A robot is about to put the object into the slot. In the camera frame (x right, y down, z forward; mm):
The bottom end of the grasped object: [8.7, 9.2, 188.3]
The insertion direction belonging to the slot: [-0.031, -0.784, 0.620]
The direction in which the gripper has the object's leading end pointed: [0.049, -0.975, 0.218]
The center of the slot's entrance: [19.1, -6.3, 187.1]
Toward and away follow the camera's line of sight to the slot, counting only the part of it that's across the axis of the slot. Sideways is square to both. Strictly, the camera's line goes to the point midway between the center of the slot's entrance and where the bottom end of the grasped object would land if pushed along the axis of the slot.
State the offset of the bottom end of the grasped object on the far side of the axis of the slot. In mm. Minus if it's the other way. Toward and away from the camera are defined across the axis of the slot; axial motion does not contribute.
9
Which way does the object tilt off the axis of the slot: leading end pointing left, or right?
right
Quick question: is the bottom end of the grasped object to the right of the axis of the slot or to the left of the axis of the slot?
left
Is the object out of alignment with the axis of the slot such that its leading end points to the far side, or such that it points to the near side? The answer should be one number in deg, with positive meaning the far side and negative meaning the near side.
-25.1
